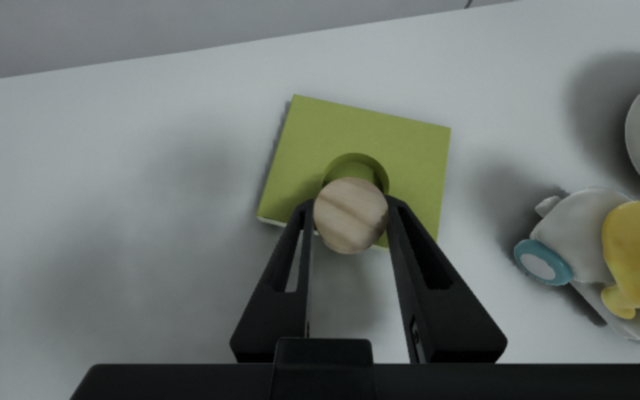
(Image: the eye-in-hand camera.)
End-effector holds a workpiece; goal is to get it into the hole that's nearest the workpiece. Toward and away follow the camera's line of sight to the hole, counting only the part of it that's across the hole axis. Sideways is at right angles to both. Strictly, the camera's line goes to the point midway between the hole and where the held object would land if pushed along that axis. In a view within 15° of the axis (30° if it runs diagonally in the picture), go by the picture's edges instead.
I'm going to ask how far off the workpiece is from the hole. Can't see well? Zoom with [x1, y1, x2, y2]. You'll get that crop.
[230, 110, 460, 340]
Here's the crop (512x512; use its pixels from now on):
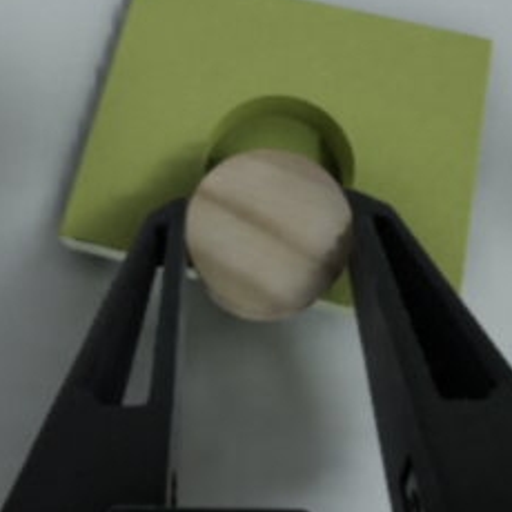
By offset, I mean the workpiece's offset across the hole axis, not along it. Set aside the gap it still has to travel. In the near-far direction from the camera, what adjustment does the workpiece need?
Move it farther from the camera.
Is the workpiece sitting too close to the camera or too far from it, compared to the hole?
Too close
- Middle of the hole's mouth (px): x=279, y=164
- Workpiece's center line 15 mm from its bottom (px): x=266, y=234
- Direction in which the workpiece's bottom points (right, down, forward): [0.05, 0.27, 0.96]
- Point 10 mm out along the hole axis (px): x=285, y=150
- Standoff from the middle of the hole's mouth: 6.7 mm
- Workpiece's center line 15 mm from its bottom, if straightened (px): x=271, y=235
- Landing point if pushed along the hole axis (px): x=259, y=254
